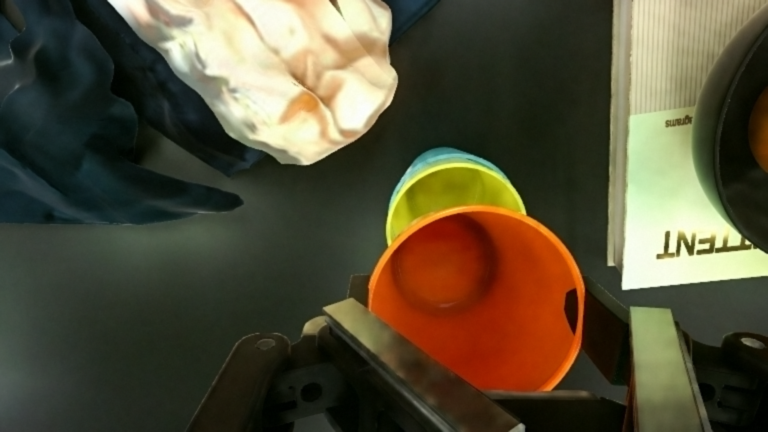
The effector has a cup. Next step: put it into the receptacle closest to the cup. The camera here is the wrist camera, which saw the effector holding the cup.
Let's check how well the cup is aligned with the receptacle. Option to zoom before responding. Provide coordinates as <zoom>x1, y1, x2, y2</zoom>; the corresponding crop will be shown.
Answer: <zoom>140, 22, 550, 432</zoom>
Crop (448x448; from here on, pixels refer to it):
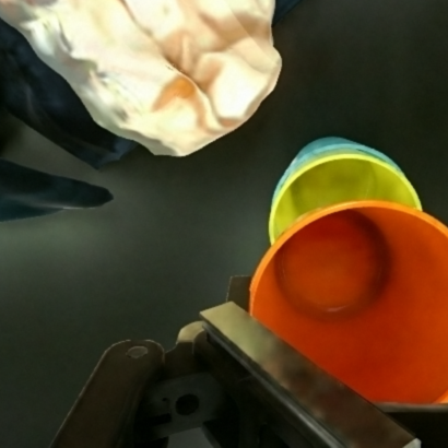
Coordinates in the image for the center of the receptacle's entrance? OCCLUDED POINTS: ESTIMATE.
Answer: (345, 229)
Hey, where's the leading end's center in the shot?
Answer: (331, 262)
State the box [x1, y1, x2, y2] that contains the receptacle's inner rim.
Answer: [273, 158, 418, 293]
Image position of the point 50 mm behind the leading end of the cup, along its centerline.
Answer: (348, 291)
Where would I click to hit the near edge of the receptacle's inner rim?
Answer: (329, 160)
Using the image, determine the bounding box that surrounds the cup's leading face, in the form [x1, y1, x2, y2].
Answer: [278, 210, 383, 313]
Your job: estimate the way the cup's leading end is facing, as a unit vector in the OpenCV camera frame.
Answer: [0.00, -0.12, 0.99]
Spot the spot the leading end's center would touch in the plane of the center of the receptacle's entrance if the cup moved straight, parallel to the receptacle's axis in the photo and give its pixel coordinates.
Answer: (329, 253)
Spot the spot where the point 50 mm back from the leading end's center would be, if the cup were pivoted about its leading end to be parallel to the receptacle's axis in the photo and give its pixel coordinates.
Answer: (341, 316)
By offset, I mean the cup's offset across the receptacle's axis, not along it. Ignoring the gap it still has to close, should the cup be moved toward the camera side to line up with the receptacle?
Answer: Yes
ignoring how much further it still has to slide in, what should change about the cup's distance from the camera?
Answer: make it closer
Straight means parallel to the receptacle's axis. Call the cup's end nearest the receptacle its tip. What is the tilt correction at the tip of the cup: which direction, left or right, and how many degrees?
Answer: Right, 6°
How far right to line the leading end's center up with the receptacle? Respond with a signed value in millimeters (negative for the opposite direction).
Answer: 11
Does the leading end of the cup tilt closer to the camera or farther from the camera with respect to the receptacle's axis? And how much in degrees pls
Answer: Farther, 11°
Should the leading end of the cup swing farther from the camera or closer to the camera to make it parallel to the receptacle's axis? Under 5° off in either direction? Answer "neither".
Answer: Closer
